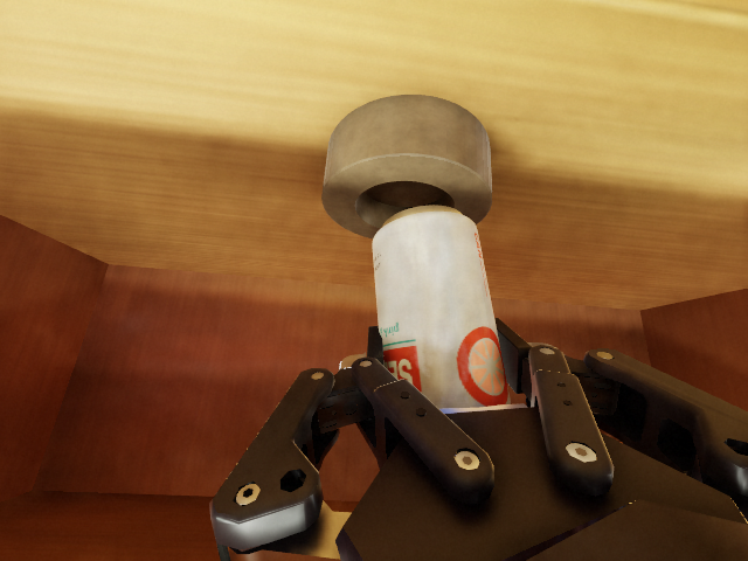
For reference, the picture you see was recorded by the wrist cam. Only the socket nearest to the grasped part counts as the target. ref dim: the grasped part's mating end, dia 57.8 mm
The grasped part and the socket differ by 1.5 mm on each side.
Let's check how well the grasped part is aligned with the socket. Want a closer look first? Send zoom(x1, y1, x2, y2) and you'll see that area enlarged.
zoom(220, 130, 630, 540)
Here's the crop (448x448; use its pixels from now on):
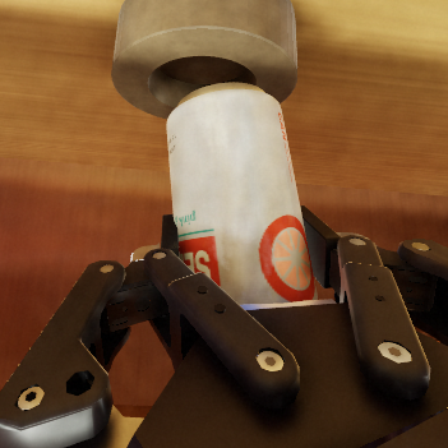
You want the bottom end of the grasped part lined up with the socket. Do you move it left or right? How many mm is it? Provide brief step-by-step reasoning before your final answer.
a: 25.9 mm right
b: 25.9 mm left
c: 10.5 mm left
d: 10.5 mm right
Leading end at [220, 105], socket at [201, 88]
Gap along the axis ≈ 15.5 mm
Pushed straight in, it lands at [221, 79]
Its miss has a component of 19.3 px right
Scale that way ≈ 1.84 px/mm
Offset = 19.3 / 1.84 = 10.5 mm
Answer: c
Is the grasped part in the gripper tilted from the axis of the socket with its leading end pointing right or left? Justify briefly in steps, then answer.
Leading end at [220, 105]
50 mm back along its center line: [232, 200]
If it were straight, that would be at [218, 200]
The difference has a component of 14.7 px right
At about 2.13 px/mm, that's 14.7 / 2.13 = 6.9 mm
Its back end leans asin(6.9 / 50) = 8° that way, so its leading end points left
Answer: left
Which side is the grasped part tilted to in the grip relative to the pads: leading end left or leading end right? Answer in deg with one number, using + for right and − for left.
0
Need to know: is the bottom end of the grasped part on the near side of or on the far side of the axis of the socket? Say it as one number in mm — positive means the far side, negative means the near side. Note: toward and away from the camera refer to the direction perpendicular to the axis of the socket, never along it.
-9.6
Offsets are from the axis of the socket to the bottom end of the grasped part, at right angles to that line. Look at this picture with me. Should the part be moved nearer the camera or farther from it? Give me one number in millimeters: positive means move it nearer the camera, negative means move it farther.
-9.6 mm
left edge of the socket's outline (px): [148, 87]
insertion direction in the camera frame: [0.07, -0.96, 0.28]
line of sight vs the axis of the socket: 60°
